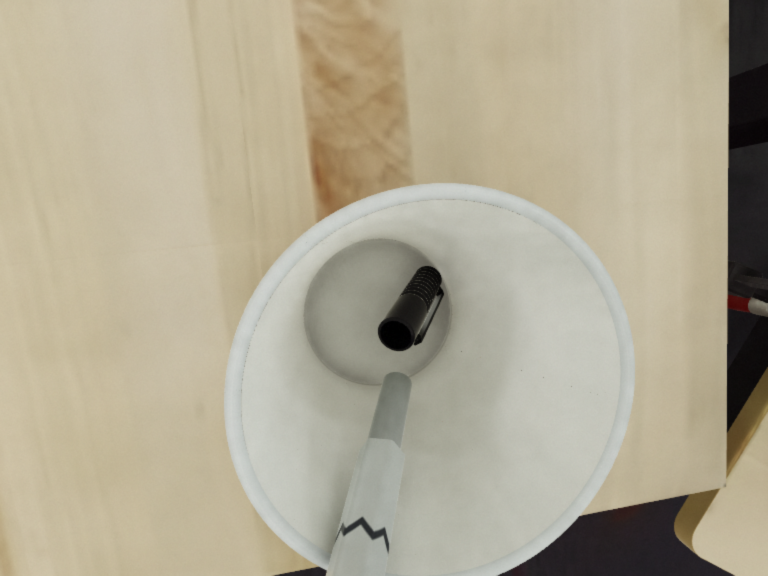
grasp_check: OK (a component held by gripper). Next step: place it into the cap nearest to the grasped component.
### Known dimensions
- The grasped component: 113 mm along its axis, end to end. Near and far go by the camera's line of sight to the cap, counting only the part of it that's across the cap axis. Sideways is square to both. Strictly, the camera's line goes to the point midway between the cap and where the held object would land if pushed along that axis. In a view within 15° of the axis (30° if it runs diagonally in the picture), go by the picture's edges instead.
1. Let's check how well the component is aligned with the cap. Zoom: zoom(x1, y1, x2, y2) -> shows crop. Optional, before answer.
zoom(290, 280, 500, 490)
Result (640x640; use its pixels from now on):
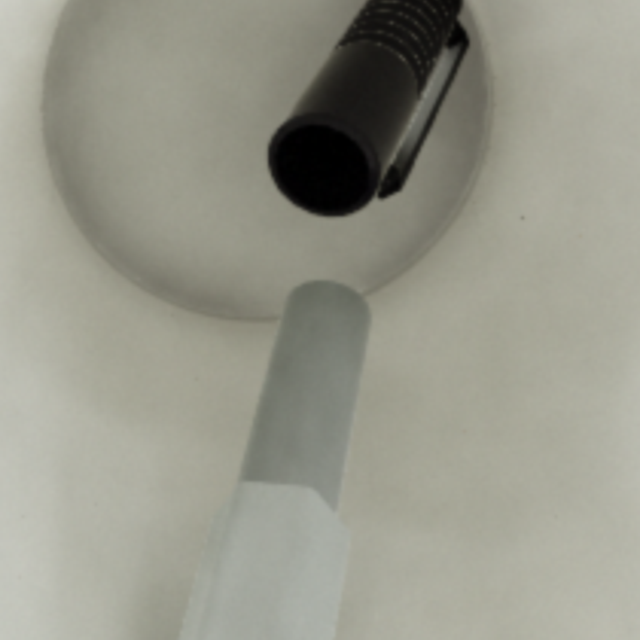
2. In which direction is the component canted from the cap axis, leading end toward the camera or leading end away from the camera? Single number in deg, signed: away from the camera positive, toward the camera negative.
0.0
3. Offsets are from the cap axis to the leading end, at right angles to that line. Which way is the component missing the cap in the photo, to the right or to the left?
It's missing it to the right.
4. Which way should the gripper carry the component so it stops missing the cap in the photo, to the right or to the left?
It should carry it to the left.
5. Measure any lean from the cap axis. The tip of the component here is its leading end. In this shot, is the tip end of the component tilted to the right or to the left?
It's tilted to the left.
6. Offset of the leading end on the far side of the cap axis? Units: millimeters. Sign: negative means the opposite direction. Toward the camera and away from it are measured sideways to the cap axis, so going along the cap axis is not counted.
6.6
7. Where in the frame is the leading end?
(327, 315)
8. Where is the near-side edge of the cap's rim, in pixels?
(340, 130)
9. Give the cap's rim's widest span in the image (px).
99 px
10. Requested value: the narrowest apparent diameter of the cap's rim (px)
81 px
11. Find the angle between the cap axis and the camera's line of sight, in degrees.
35.1 degrees
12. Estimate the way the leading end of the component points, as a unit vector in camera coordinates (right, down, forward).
[0.17, -0.48, 0.86]
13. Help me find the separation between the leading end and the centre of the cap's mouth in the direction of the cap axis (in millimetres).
12.5 mm
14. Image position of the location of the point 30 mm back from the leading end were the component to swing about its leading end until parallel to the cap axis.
(221, 534)
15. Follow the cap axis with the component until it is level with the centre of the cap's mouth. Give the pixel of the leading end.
(360, 246)
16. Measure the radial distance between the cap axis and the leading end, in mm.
9.9 mm
